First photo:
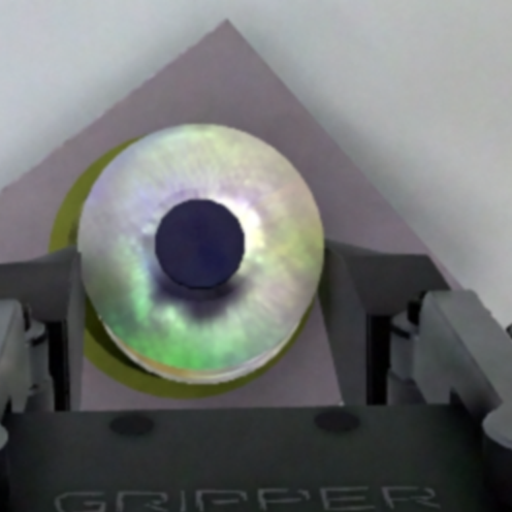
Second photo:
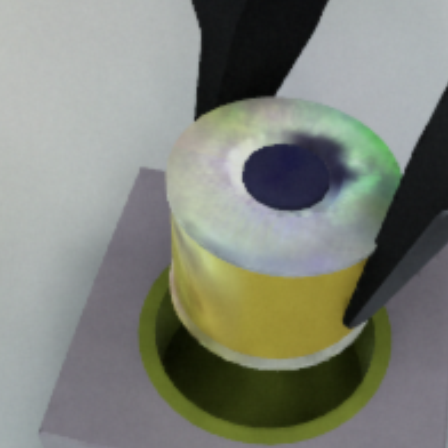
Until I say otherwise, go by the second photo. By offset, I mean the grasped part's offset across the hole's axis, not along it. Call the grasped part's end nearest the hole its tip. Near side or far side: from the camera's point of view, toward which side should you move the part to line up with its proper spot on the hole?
Near side
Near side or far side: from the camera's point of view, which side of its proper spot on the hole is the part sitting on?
Far side
